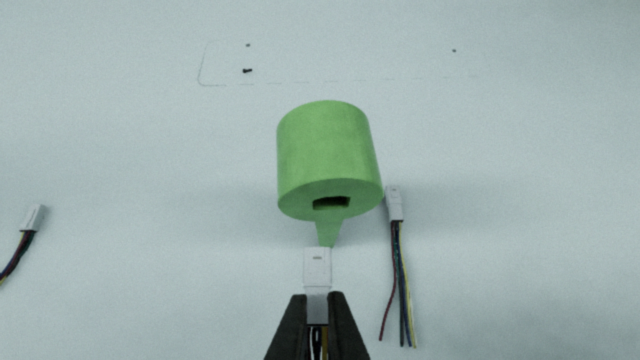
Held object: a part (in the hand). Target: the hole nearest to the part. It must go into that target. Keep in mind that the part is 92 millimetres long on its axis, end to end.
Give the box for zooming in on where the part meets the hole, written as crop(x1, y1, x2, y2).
crop(210, 140, 430, 360)
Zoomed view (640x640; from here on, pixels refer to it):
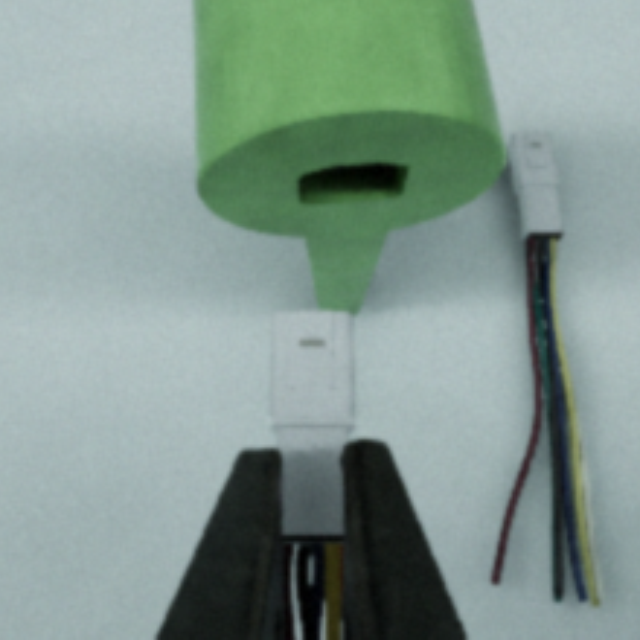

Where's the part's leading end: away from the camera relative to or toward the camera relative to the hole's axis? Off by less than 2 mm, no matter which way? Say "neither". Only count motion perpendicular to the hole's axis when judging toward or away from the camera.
toward

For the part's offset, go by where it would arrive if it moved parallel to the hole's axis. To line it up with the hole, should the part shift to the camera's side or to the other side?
the other side

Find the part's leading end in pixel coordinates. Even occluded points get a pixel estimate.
(312, 317)

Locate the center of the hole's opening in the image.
(352, 184)

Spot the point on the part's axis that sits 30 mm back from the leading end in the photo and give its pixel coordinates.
(302, 572)

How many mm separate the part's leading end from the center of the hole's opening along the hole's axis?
20.1 mm

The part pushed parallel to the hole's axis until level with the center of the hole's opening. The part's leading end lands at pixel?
(301, 180)

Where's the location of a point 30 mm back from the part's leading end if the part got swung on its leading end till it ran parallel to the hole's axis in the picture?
(334, 571)
